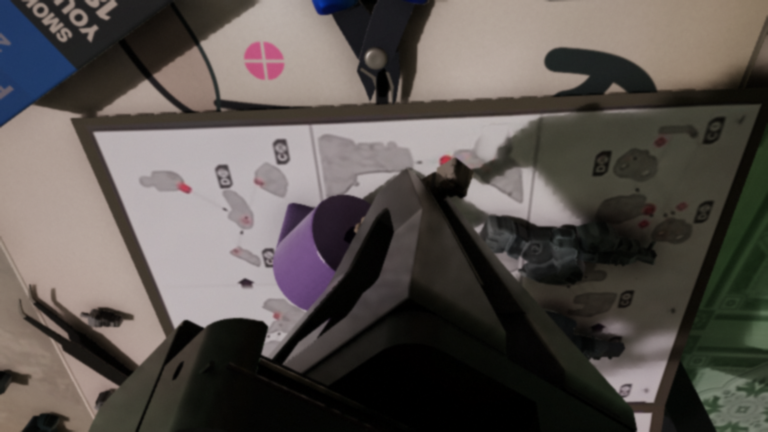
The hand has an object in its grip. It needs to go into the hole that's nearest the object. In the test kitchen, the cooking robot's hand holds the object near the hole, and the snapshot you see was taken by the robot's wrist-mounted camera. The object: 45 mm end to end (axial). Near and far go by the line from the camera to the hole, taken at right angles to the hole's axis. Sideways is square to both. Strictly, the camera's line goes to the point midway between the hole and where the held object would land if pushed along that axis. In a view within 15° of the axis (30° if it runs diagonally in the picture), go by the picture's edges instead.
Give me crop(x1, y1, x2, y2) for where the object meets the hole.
crop(290, 180, 390, 280)
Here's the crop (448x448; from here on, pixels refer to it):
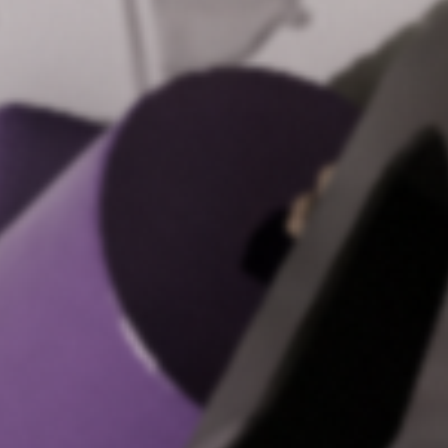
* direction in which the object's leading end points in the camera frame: [-0.60, 0.35, 0.73]
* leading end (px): (332, 219)

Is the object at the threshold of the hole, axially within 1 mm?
no
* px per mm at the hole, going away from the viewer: 10.3
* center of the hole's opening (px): (292, 255)
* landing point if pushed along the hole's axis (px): (267, 272)

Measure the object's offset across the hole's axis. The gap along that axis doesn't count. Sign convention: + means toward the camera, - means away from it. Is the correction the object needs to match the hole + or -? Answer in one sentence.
The correction is -.

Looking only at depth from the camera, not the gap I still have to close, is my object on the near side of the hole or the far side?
It's on the near side.
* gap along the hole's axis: 9 mm
